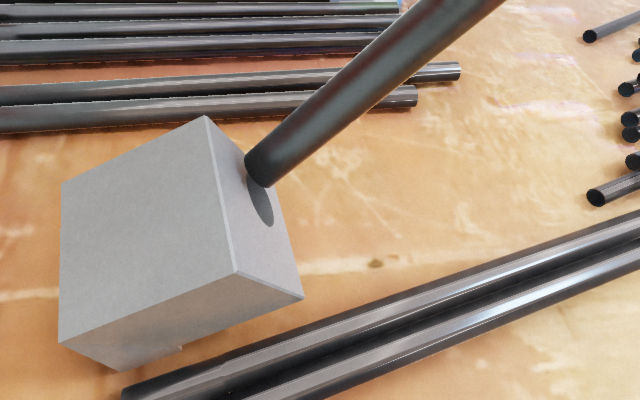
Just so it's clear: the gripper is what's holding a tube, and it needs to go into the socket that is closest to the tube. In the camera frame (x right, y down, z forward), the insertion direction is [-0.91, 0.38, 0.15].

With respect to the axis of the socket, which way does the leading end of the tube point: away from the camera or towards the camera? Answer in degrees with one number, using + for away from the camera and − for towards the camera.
18
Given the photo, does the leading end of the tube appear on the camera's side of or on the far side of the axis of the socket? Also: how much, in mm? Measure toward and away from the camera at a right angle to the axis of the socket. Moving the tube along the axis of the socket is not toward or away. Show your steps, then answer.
Leading end at [259, 169], socket at [260, 198]
Gap along the axis ≈ 4.4 mm
Pushed straight in, it lands at [244, 176]
Its miss has a component of 5.4 px towards the camera
Scale that way ≈ 1.1 px/mm
Offset = 5.4 / 1.1 = 4.9 mm
Answer: Camera's side, 4.9 mm
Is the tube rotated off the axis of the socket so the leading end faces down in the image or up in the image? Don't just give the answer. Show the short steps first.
Leading end at [259, 169]
50 mm back along its center line: [418, 36]
If it were straight, that would be at [440, 90]
The difference has a component of 51.3 px up in the image
At about 4.52 px/mm, that's 51.3 / 4.52 = 11.3 mm
Its tail end leans asin(11.3 / 50) = 13° that way, so its leading end points down in the image
Answer: Down
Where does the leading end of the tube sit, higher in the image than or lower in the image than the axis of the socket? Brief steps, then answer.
Leading end at [259, 169], socket at [260, 198]
Gap along the axis ≈ 4.4 mm
Pushed straight in, it lands at [244, 176]
Its miss has a component of 26.7 px up in the image
Scale that way ≈ 3.67 px/mm
Offset = 26.7 / 3.67 = 7.3 mm
Answer: Higher
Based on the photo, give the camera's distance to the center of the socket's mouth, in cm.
10.9 cm
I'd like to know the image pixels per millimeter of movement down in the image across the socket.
3.6
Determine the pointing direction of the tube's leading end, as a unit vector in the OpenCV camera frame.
[-0.73, 0.51, 0.46]
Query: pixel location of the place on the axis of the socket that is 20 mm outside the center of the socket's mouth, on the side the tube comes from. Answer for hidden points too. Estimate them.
[325, 170]
